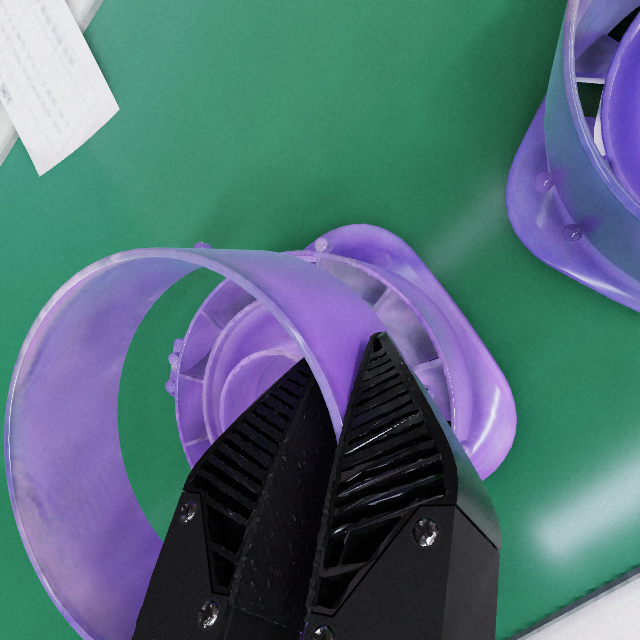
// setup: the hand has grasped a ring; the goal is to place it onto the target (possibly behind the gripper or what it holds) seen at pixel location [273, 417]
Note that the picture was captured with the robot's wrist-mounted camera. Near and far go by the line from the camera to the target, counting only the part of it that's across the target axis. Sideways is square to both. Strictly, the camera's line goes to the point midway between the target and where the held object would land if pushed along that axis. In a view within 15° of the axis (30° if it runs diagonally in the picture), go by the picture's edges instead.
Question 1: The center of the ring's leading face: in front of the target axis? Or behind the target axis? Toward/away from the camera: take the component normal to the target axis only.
behind

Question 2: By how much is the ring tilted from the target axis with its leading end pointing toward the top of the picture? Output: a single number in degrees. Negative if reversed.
0

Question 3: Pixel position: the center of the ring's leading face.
(246, 428)

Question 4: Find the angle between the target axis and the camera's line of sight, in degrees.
32°

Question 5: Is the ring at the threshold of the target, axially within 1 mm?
no

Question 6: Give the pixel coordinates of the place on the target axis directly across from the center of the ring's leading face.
(258, 423)

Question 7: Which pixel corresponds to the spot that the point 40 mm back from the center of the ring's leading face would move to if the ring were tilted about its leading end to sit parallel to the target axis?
(168, 460)

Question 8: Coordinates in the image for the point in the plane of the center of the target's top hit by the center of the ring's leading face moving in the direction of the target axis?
(261, 422)
